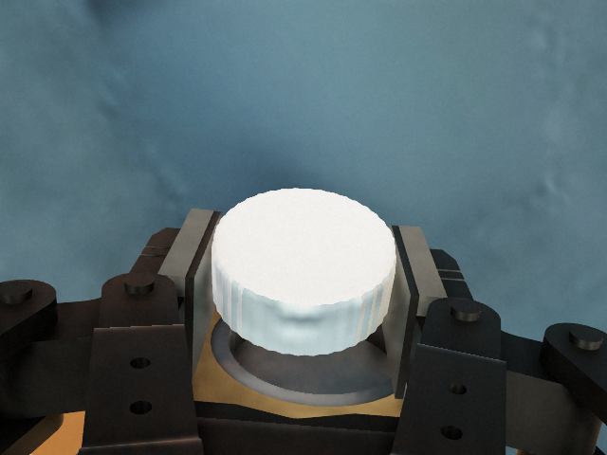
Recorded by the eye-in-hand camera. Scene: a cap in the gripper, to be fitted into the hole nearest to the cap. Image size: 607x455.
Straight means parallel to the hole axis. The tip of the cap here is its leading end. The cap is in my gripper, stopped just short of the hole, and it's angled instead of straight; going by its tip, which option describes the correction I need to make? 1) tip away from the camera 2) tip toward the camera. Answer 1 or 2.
2
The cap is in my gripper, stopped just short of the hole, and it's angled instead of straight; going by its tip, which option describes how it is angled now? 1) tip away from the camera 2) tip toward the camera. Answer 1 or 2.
1
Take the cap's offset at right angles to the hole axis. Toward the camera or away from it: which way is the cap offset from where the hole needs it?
Toward
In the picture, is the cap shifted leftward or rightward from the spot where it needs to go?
It's shifted leftward.
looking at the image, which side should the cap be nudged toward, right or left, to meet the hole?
right
